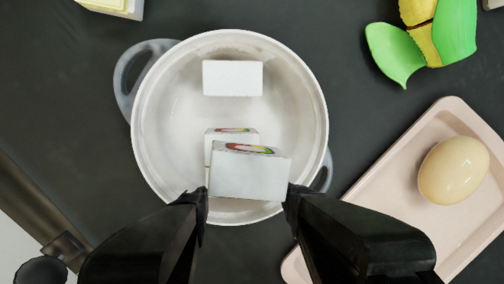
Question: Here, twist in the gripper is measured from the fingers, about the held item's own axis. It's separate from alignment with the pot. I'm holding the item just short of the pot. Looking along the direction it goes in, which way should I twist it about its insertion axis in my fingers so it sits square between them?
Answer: Counterclockwise

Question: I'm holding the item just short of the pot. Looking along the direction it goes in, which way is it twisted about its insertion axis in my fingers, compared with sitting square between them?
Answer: Clockwise

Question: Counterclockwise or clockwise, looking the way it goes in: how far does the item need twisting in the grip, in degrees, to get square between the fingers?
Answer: counterclockwise, 7.9 degrees

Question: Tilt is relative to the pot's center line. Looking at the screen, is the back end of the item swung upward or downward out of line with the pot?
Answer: upward

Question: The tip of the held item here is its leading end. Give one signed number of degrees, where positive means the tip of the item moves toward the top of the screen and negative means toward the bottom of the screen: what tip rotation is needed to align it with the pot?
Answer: 2.4

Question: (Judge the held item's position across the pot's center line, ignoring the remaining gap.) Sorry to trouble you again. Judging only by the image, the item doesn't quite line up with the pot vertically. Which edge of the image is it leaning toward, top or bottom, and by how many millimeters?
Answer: Bottom, 13.8 mm

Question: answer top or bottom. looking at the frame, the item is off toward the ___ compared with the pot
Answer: bottom

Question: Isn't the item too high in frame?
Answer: No

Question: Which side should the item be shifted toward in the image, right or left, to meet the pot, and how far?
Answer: Left, 4.6 mm

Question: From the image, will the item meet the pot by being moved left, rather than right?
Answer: Yes

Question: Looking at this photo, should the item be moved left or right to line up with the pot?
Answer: It should be moved left.
